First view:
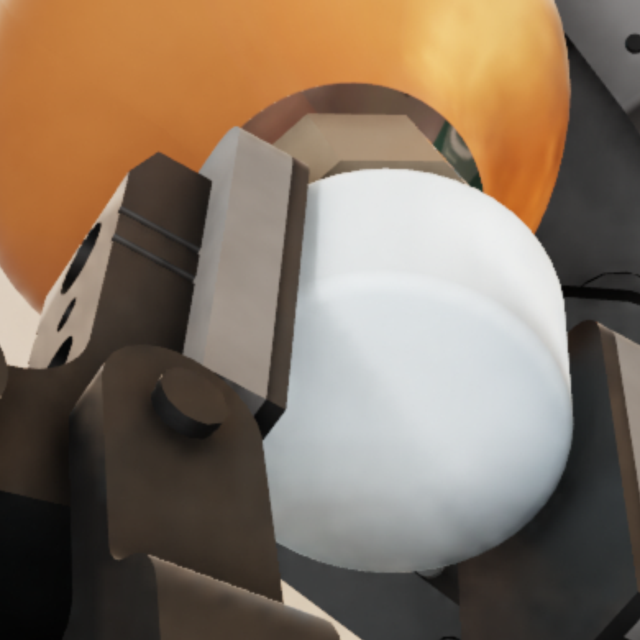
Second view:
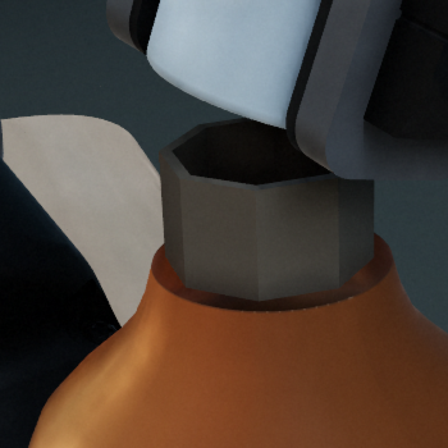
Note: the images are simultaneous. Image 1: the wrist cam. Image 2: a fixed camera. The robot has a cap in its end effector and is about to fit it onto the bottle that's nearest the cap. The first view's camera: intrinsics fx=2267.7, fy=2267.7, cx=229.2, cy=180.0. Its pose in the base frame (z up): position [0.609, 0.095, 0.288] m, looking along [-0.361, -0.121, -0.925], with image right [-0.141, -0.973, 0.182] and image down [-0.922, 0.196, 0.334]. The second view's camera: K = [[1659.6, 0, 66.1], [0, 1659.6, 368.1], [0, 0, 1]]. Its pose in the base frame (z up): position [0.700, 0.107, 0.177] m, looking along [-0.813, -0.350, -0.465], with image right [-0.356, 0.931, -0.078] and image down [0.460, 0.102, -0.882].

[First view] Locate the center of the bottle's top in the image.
[381, 282]
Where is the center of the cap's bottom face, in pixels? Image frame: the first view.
[389, 312]
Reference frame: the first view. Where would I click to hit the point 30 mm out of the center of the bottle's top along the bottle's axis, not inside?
[477, 431]
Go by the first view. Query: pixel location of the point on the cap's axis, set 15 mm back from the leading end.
[385, 419]
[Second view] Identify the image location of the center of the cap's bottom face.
[271, 93]
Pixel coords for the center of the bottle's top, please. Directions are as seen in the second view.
[265, 149]
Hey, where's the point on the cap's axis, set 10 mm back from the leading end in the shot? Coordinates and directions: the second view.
[299, 7]
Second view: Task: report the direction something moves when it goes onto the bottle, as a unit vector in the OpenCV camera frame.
[0.08, 0.88, 0.47]
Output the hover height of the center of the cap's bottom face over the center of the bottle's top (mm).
7 mm
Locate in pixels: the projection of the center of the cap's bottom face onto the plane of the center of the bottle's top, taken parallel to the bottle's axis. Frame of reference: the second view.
[272, 150]
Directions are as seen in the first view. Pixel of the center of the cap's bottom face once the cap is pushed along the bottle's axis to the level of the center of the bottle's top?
[370, 282]
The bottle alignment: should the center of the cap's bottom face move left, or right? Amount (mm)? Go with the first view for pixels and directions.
right, 1 mm
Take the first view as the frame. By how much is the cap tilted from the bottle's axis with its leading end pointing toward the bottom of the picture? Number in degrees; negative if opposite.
-11
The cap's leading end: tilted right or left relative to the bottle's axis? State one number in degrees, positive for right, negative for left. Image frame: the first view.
15
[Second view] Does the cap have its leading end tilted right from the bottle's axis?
no
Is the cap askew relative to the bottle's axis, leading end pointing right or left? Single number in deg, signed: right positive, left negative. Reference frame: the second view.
-18
